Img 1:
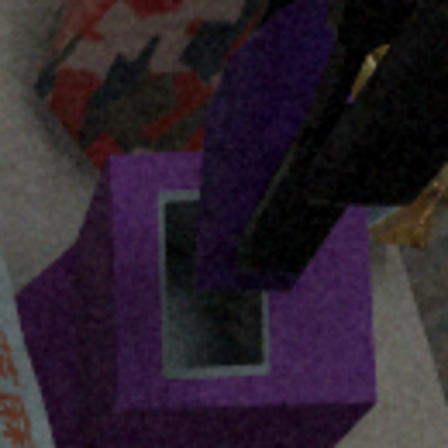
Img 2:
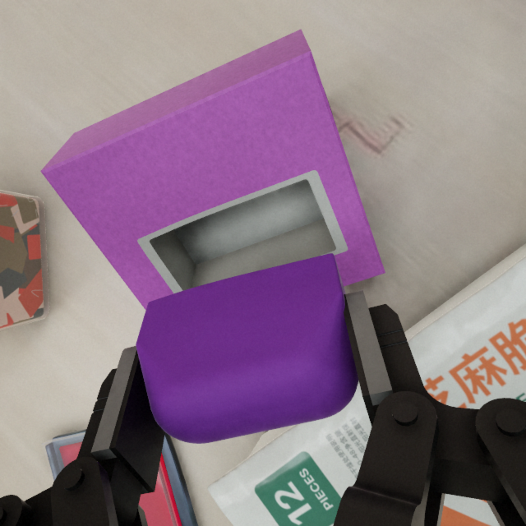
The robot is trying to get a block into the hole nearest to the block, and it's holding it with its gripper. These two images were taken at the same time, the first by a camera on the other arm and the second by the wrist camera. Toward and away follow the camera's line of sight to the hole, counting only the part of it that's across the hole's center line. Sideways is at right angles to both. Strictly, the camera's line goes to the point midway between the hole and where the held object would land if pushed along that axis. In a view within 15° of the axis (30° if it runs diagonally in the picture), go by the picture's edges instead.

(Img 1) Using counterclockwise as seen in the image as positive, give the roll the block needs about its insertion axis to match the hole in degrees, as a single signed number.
5
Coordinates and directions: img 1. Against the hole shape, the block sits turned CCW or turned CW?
CW
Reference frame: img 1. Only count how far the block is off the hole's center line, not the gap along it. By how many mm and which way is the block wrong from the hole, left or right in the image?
3 mm left
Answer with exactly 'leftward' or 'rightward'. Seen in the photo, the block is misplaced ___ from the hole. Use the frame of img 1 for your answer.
leftward
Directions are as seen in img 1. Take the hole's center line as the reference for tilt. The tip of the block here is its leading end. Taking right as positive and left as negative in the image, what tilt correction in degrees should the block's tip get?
-2°
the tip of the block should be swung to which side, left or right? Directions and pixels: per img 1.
left
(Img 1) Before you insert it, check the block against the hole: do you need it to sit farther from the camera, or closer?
Farther
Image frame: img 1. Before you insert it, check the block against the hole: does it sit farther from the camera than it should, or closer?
Closer
